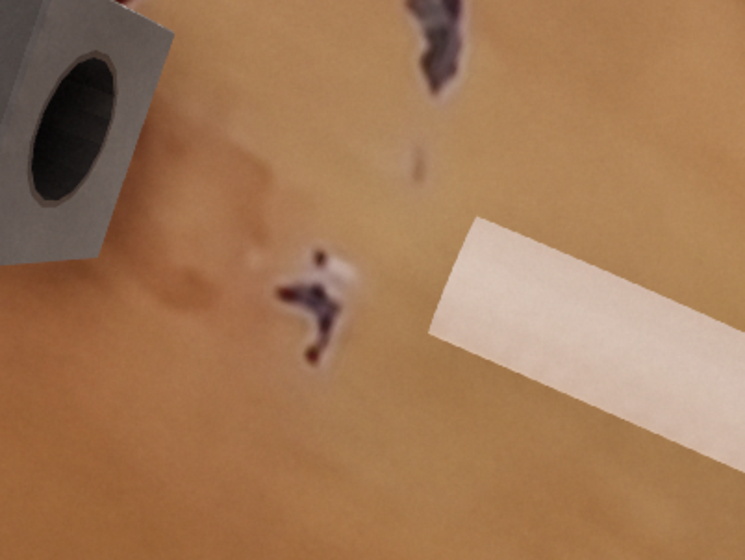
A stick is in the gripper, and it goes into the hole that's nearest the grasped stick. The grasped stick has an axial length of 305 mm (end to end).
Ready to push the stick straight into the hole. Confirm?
Yes. It's lined up and straight, so push it straight in.

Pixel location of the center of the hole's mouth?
[74, 130]

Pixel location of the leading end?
[451, 274]

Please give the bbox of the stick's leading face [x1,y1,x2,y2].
[428, 215, 474, 333]

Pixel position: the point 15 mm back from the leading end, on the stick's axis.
[614, 339]

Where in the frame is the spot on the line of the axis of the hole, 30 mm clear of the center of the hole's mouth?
[370, 242]

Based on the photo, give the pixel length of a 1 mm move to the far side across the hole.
4.7

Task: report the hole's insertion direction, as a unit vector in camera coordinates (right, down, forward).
[-0.89, -0.37, 0.27]

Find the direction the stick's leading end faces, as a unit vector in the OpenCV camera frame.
[-0.89, -0.36, 0.28]

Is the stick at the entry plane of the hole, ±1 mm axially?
no

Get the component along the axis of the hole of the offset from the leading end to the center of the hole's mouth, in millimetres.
37.5 mm

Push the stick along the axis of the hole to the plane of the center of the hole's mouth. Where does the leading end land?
[75, 130]

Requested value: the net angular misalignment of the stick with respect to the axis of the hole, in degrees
0 degrees
